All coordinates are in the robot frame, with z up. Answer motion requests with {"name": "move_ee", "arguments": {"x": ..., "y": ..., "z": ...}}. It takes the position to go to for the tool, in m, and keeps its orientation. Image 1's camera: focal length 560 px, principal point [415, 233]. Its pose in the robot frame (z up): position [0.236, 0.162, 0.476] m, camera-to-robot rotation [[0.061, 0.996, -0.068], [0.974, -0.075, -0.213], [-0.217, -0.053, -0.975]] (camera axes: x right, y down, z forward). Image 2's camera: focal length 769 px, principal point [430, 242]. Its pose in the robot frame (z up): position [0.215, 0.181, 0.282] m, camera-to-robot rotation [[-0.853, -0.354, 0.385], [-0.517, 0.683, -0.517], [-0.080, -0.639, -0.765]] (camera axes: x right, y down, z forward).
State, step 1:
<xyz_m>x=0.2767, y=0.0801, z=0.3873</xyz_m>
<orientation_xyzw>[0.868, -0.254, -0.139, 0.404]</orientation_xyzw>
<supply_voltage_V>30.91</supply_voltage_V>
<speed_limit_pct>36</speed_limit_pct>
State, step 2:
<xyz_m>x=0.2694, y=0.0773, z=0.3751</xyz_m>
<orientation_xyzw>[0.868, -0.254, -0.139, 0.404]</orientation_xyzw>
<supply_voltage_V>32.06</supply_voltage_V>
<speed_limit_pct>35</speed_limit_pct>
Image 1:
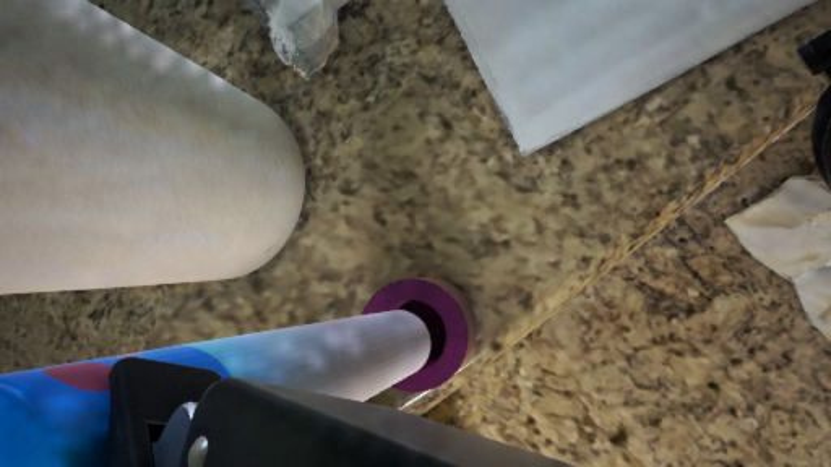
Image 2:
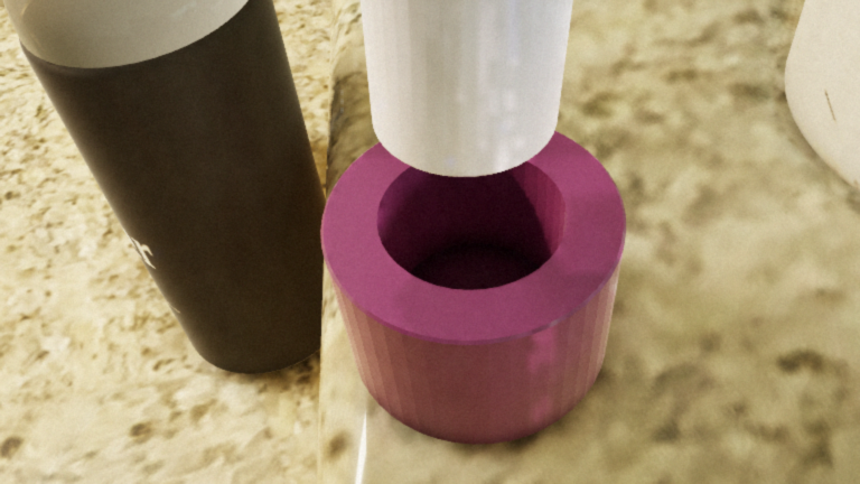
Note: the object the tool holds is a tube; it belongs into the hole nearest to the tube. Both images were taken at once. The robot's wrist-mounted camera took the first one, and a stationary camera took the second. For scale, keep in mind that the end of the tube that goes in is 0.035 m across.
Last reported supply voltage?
32.06 V
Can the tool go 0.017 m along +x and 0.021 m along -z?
{"name": "move_ee", "arguments": {"x": 0.2864, "y": 0.0773, "z": 0.3541}}
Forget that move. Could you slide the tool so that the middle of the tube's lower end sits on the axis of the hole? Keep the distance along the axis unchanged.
{"name": "move_ee", "arguments": {"x": 0.2689, "y": 0.0777, "z": 0.3751}}
